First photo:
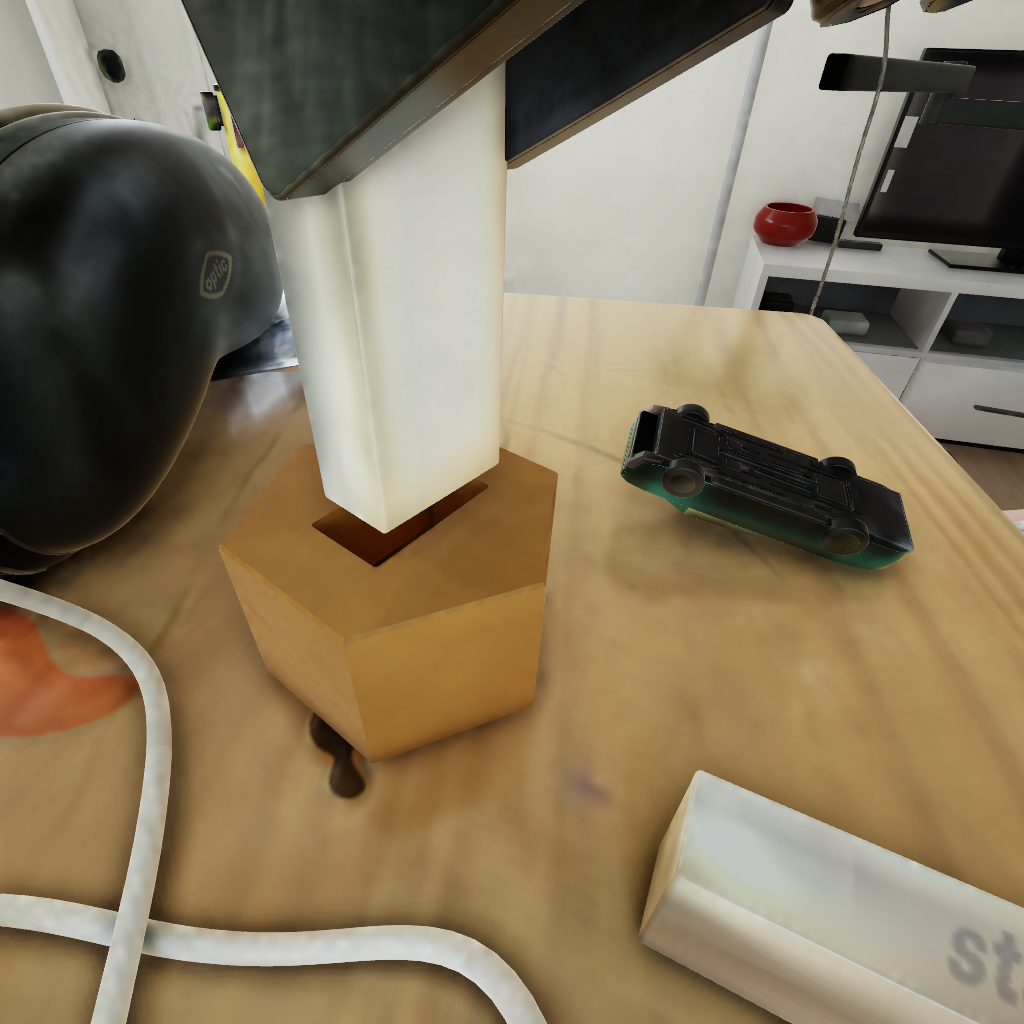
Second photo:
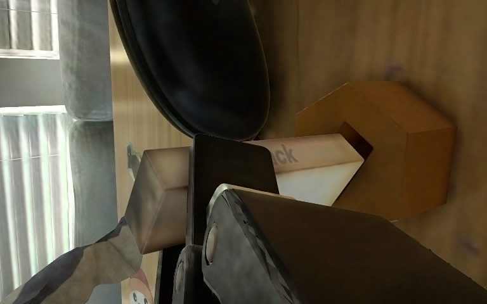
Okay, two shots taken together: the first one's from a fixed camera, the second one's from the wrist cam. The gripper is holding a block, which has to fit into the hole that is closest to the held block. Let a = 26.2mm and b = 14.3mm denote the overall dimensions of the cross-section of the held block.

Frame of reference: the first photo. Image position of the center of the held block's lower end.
[416, 480]

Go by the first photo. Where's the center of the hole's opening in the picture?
[404, 504]

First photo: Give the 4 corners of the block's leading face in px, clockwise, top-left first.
[323, 497], [441, 436], [500, 464], [384, 536]

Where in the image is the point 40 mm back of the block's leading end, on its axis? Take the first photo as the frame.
[395, 209]

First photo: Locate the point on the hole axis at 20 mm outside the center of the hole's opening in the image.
[393, 403]

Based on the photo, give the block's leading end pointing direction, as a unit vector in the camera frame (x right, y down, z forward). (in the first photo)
[-0.04, 0.79, 0.61]

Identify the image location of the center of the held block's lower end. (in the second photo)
[334, 172]

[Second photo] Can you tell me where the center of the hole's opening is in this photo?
[340, 161]

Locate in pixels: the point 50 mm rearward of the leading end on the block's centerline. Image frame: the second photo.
[222, 190]

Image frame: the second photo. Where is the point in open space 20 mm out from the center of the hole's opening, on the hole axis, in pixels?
[304, 168]

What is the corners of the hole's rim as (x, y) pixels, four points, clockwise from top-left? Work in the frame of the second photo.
[344, 119], [374, 147], [337, 201], [312, 173]

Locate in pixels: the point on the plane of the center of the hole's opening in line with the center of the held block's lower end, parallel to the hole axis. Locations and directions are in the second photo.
[347, 169]

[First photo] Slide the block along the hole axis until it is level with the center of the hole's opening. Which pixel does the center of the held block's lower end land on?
[419, 514]

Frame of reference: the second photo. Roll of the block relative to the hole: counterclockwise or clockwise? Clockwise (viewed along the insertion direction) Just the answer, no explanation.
clockwise

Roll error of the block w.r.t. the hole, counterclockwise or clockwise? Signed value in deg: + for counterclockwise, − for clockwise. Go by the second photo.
-2

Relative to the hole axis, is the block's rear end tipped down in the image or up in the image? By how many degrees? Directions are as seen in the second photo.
up, 1 degree

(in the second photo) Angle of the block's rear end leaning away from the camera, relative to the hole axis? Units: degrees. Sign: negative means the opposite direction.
0

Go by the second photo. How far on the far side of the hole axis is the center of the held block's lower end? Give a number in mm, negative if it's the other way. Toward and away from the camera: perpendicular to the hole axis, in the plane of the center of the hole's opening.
-2

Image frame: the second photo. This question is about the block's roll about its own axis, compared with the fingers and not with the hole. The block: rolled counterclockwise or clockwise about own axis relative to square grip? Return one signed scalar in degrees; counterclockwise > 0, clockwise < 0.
0

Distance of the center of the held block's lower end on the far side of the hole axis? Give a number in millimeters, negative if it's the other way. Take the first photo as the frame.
-3

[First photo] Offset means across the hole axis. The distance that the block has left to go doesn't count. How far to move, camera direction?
3 mm away from the camera.

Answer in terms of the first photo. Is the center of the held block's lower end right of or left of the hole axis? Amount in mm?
right, 2 mm

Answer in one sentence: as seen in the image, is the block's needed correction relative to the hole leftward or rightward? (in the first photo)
Its needed correction is leftward.
